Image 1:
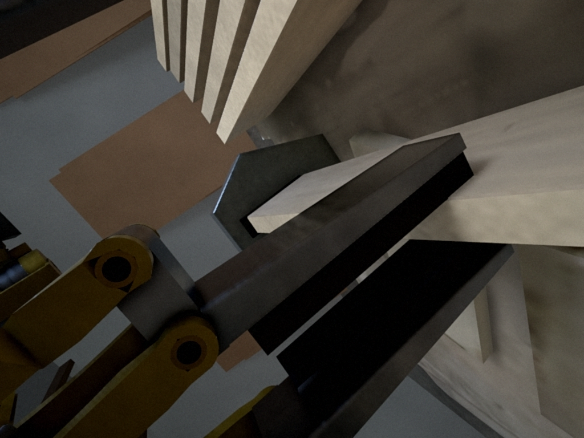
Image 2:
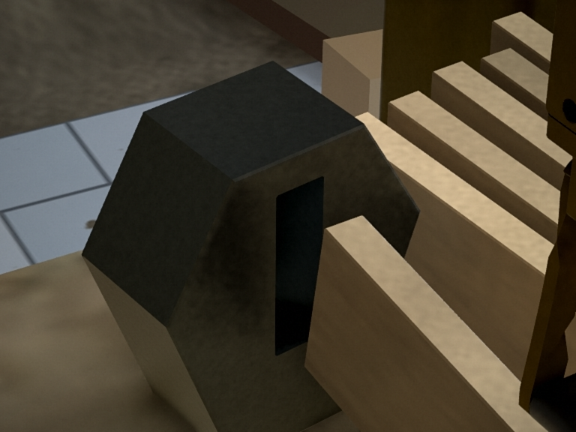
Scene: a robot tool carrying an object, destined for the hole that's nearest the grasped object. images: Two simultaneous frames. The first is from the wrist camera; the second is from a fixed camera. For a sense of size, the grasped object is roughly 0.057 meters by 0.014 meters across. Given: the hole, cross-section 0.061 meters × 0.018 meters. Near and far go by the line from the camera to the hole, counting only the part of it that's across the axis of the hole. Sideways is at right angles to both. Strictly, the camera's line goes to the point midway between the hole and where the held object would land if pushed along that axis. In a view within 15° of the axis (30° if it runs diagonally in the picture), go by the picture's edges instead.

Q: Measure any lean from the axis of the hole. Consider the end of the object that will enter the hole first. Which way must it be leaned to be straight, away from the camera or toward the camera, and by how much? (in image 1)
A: Away from the camera, 8.5°
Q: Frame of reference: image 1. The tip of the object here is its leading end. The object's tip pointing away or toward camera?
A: toward
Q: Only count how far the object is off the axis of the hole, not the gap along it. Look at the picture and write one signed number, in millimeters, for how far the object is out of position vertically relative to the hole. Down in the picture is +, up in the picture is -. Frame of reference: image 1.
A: -1.7 mm
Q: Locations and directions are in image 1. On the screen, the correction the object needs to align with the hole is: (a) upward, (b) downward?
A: (b) downward
